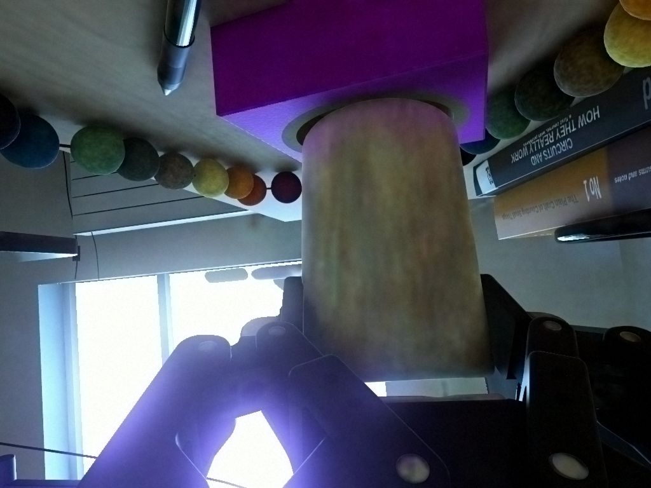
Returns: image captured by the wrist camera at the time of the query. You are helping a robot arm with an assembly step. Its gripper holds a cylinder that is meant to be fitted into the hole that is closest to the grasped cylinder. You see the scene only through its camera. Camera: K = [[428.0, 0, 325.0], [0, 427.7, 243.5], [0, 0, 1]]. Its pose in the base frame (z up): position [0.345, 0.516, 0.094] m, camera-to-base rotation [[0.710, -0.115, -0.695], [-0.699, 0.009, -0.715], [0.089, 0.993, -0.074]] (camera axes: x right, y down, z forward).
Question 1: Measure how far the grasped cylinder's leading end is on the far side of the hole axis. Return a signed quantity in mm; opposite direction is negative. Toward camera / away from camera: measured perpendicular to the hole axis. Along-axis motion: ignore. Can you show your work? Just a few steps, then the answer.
Leading end at (378, 145), hole at (373, 131)
Gap along the axis ≈ 8.6 mm
Pushed straight in, it lands at (376, 125)
Its miss has a component of 5.7 px toward the camera
Scale that way ≈ 0.77 px/mm
Offset = 5.7 / 0.77 = 7.4 mm
Answer: -7.4
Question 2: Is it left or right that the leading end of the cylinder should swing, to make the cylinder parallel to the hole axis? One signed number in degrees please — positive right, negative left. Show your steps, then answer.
Leading end at (378, 145)
50 mm back along its center line: (388, 259)
If it were straight, that would be at (390, 264)
The difference has a component of 1.6 px left
At about 2.57 px/mm, that's 1.6 / 2.57 = 0.6 mm
Its back end leans asin(0.6 / 50) = 1° that way, so its leading end points right
Answer: -1
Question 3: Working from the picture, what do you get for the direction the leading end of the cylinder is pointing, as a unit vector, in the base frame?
[-0.15, -0.22, -0.96]
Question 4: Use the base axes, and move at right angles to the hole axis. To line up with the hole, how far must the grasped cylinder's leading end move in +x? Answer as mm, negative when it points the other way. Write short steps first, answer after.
Move right ≈ -1.2 mm, along [0.81, -0.59, 0.00]
Move away from the camera ≈ 7.5 mm, along [-0.59, -0.81, 0.00]
x: -1.2 × 0.81 + 7.5 × -0.59 = -5.4 mm
Answer: -5.4
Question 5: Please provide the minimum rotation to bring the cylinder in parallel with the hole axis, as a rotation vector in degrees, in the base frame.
[13, -9, 0]
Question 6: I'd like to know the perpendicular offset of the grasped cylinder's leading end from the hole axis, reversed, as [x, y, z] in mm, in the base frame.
[-5.4, -5.3, 0.0]
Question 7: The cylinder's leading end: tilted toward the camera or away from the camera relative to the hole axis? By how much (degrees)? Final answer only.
away, 16°
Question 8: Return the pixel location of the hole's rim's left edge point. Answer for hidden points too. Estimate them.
(297, 141)
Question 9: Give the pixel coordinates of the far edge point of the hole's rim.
(376, 152)
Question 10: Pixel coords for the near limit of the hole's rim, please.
(370, 100)
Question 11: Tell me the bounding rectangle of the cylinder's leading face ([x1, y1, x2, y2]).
[303, 95, 455, 181]
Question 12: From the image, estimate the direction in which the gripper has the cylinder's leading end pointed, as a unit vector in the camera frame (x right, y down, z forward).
[-0.03, -0.94, 0.34]
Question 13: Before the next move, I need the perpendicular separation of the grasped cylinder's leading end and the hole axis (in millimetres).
7.6 mm
